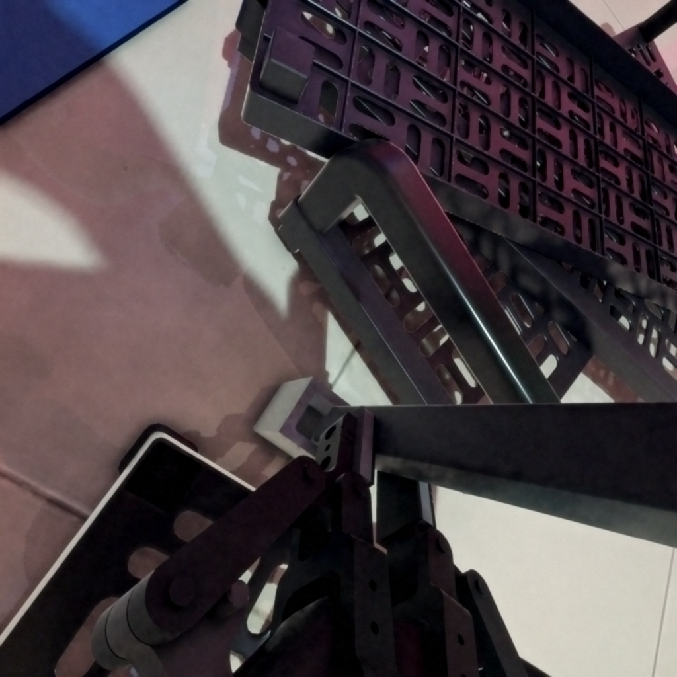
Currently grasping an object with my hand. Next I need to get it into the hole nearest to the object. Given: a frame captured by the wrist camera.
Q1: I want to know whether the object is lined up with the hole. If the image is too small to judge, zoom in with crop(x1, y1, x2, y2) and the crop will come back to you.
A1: crop(270, 320, 470, 520)
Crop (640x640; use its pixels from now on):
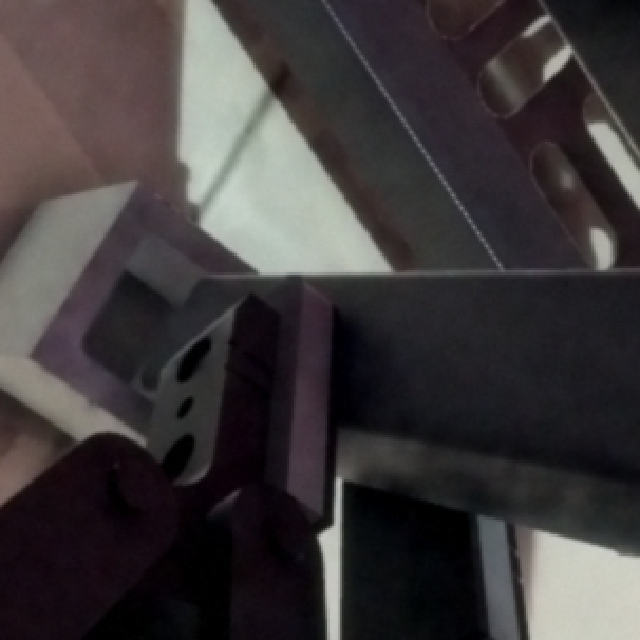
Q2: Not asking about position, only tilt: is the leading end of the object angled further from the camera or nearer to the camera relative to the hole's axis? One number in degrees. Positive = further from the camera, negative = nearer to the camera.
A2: 1
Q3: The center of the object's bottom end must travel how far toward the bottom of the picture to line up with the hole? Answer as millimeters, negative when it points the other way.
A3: -5.2
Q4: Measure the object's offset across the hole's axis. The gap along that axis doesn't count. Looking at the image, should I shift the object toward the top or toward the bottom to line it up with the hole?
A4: Shift it toward the top of the image.
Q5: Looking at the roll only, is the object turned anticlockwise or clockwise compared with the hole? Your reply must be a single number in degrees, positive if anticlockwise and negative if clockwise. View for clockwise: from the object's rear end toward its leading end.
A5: 0
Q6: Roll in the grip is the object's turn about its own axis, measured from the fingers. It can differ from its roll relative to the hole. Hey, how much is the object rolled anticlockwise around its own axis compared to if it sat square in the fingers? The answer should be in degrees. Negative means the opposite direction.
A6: 0
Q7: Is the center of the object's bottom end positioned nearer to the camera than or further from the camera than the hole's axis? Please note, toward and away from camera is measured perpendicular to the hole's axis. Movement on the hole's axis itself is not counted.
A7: further
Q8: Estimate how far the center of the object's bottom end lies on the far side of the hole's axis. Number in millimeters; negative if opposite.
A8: 8.8
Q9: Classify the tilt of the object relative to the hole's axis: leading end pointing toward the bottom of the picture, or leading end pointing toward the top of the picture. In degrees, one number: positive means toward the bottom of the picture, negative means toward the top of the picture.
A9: -1
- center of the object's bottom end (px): (220, 362)
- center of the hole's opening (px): (166, 325)
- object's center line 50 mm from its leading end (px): (389, 383)
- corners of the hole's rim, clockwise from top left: (148, 228), (251, 305), (184, 424), (75, 347)
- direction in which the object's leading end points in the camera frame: [-0.43, 0.15, 0.89]
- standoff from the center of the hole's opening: 2.3 mm
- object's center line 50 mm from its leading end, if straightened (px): (393, 376)
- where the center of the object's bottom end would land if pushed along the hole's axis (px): (214, 361)
